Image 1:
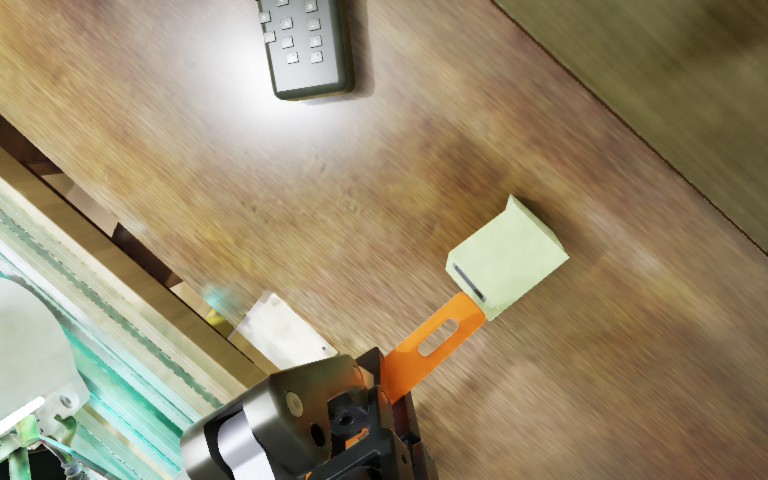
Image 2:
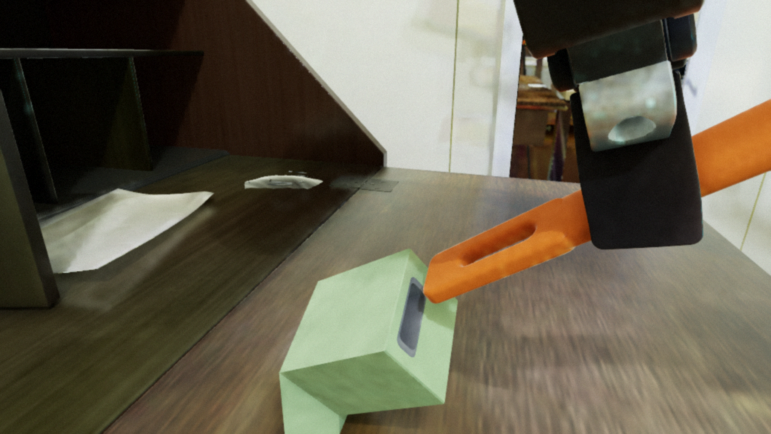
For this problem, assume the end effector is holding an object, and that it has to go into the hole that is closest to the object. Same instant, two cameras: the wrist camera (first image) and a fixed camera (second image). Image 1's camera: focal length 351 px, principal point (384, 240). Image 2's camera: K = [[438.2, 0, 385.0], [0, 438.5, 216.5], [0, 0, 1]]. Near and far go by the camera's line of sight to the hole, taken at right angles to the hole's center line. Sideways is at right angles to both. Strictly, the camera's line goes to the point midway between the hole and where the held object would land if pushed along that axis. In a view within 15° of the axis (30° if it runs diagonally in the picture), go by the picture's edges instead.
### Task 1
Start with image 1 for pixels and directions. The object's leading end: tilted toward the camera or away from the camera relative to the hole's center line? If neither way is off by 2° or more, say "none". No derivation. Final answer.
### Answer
Away
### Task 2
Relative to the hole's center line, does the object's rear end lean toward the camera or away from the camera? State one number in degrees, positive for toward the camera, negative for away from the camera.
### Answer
4.7
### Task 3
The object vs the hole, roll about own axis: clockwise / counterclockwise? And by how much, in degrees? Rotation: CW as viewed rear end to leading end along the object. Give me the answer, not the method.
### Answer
Clockwise, 6.1°
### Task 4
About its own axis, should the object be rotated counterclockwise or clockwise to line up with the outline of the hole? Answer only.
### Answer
Counterclockwise
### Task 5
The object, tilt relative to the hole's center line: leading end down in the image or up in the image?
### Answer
Up
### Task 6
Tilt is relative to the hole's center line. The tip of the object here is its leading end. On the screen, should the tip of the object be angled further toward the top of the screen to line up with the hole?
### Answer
No
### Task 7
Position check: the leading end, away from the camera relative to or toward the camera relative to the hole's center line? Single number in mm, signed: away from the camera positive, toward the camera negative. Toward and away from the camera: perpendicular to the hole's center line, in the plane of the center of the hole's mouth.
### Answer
-2.6
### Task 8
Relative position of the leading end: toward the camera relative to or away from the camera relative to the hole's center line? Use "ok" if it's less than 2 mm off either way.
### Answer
Toward
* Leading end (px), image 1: (474, 303)
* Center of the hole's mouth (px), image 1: (468, 282)
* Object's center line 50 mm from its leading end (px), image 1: (405, 367)
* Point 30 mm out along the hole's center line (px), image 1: (426, 314)
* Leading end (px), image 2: (429, 281)
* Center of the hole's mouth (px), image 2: (413, 315)
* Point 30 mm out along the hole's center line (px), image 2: (496, 293)
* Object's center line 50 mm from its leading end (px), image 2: (572, 218)
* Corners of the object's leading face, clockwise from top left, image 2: (428, 257), (438, 268), (430, 306), (419, 294)
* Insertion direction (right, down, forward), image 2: [-0.77, 0.33, 0.55]
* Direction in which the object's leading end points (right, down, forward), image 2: [-0.73, 0.42, 0.53]
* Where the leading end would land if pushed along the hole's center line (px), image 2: (416, 285)
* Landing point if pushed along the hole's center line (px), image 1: (482, 297)
